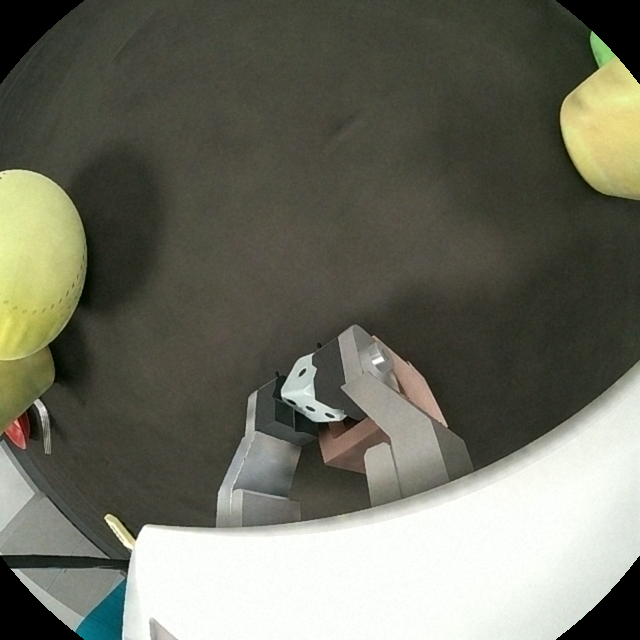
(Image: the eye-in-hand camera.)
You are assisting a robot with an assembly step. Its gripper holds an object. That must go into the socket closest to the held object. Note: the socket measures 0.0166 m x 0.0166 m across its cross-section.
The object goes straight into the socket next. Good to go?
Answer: Not yet. Swing the object's rear end 10 degrees toward the bottom of the picture and 10 degrees nearer to the camera, pivoting on its leading end. Twist it 33 degrees anticlockwise, as seen from its rear end. Then push it straight in.
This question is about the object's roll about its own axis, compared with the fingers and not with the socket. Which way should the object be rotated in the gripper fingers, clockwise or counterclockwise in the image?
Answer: Counterclockwise
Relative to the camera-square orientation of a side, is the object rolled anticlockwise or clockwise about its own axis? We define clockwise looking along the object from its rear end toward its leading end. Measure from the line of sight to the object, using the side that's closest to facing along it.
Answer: anticlockwise
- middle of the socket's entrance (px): (345, 406)
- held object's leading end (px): (337, 401)
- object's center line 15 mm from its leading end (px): (303, 373)
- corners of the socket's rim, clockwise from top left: (322, 401), (357, 374), (373, 412), (333, 440)
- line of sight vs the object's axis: 57 degrees
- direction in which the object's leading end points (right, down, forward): [0.67, 0.66, 0.32]
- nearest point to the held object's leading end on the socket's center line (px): (335, 402)
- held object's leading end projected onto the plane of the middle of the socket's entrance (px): (347, 406)
